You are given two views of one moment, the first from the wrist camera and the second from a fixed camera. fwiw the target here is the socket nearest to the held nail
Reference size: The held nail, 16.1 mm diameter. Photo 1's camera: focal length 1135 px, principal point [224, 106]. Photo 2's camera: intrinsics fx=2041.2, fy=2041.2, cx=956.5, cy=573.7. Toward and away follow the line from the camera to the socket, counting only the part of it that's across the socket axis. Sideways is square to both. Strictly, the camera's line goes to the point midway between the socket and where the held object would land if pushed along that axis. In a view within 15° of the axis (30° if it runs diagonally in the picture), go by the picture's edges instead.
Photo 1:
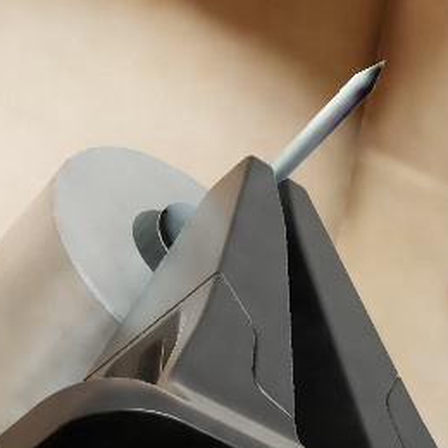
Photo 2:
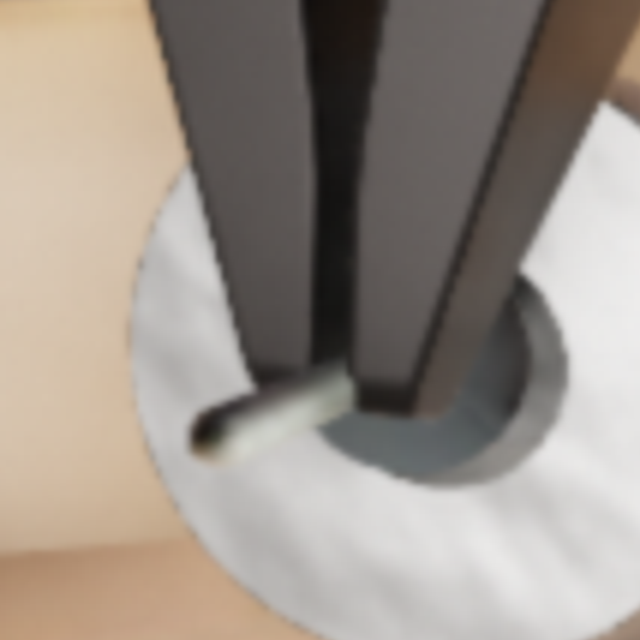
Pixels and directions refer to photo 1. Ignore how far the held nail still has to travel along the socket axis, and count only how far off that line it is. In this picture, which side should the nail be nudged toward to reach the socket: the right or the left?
It should be nudged toward the left.
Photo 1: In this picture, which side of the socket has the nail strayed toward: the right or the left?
It has strayed toward the right.
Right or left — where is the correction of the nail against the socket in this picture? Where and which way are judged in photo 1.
Left
